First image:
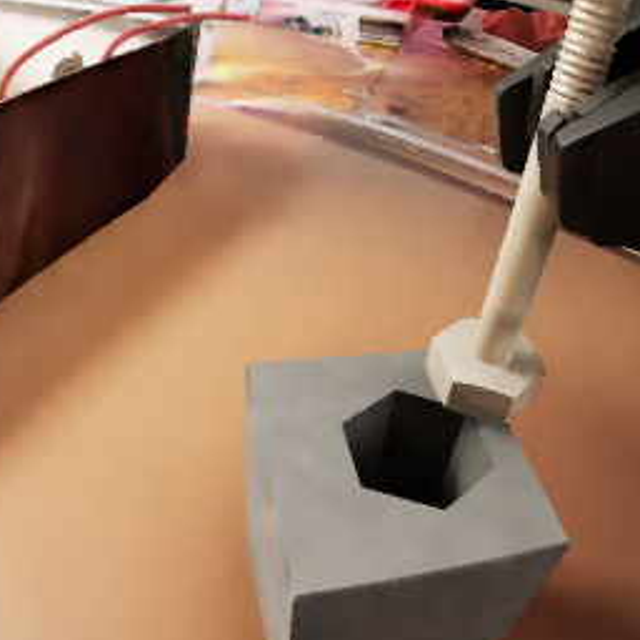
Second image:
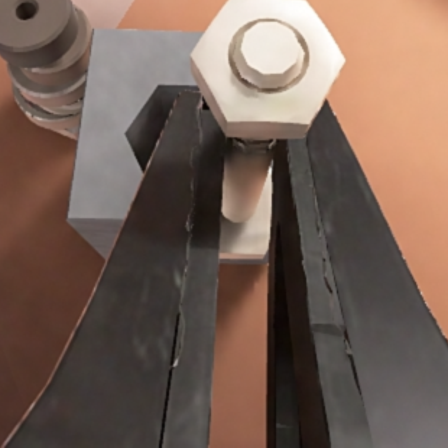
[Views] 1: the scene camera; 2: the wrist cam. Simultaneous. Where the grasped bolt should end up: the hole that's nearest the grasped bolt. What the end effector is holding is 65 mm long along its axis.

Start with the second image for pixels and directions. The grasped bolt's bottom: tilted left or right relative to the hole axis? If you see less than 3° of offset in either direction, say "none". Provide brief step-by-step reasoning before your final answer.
Bottom at (236, 211)
50 mm back along its center line: (257, 111)
If it were straight, that would be at (254, 113)
The difference has a component of 3.0 px right
At about 9.92 px/mm, that's 3.0 / 9.92 = 0.3 mm
Its back end leans asin(0.3 / 50) = 0° that way
So: none
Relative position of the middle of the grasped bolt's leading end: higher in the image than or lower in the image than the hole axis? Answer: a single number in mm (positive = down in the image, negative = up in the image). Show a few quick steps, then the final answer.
Bottom at (236, 211), hole at (184, 135)
Gap along the axis ≈ 0.4 mm
Pushed straight in, it lands at (236, 212)
Its miss has a component of 76.2 px down in the image
Scale that way ≈ 5.92 px/mm
Offset = 76.2 / 5.92 = 12.9 mm
So: 12.9
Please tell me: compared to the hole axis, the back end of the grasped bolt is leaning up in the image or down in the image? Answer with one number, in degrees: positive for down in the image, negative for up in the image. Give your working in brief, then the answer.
Bottom at (236, 211)
50 mm back along its center line: (257, 111)
If it were straight, that would be at (254, 113)
The difference has a component of 2.6 px up in the image
At about 9.58 px/mm, that's 2.6 / 9.58 = 0.3 mm
Its back end leans asin(0.3 / 50) = 0° that way
So: 0
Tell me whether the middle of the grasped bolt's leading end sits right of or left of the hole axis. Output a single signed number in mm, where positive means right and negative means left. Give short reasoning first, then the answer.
Bottom at (236, 211), hole at (184, 135)
Gap along the axis ≈ 0.4 mm
Pushed straight in, it lands at (236, 212)
Its miss has a component of 54.7 px right
Scale that way ≈ 5.88 px/mm
Offset = 54.7 / 5.88 = 9.3 mm
So: 9.3
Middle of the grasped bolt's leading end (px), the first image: (480, 384)
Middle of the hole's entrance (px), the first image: (418, 445)
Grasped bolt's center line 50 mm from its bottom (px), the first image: (588, 46)
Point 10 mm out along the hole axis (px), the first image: (434, 392)
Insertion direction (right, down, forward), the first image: [-0.17, 0.72, 0.68]
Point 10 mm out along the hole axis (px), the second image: (182, 116)
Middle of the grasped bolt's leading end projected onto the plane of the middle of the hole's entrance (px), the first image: (479, 386)
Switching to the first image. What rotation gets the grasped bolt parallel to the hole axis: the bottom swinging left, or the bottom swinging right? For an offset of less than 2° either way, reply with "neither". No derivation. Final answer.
neither
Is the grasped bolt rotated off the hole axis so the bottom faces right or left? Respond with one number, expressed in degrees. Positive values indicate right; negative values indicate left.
0
